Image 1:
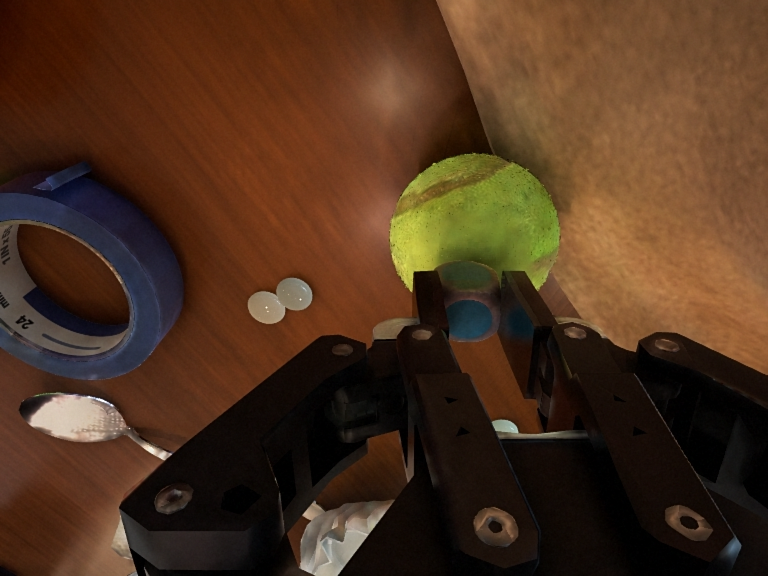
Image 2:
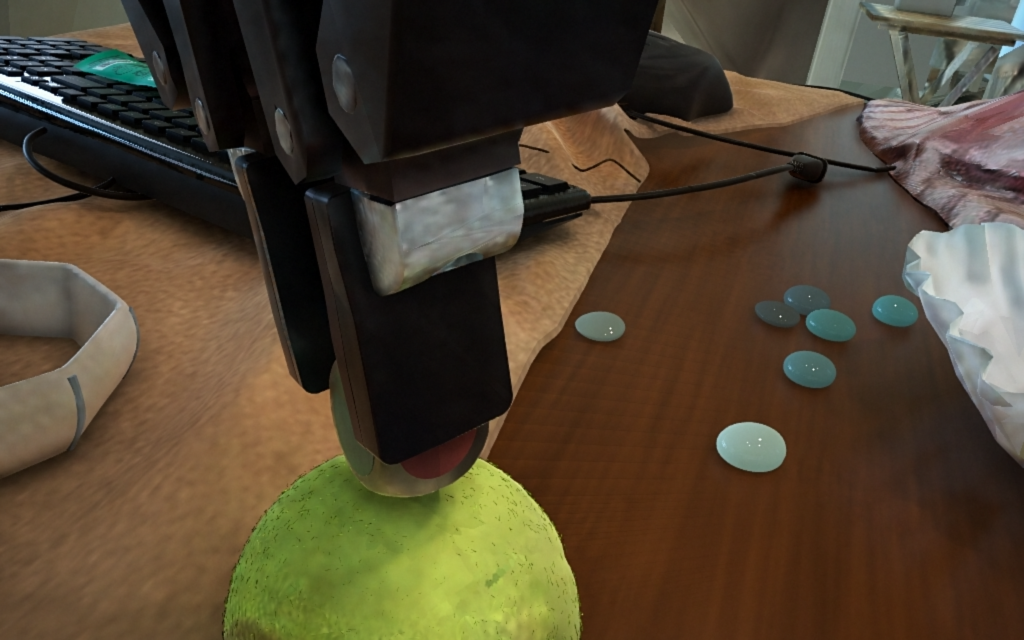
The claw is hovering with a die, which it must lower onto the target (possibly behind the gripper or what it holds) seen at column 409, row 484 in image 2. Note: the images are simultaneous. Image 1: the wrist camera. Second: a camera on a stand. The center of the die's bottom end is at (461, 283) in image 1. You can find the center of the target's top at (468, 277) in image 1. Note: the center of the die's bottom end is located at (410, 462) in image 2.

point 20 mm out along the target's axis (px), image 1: (464, 310)
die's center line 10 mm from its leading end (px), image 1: (465, 299)
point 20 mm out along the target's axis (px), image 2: (413, 383)
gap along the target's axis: 6.5 mm
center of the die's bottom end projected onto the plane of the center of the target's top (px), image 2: (408, 493)
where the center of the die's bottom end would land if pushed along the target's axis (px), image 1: (462, 273)
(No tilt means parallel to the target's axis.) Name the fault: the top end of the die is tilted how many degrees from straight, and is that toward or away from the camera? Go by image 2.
8 degrees away from the camera
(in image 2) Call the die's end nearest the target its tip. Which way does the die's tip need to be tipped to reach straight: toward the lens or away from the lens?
Away from the lens, by 8°.
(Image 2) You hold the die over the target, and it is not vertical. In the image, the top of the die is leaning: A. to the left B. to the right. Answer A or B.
A
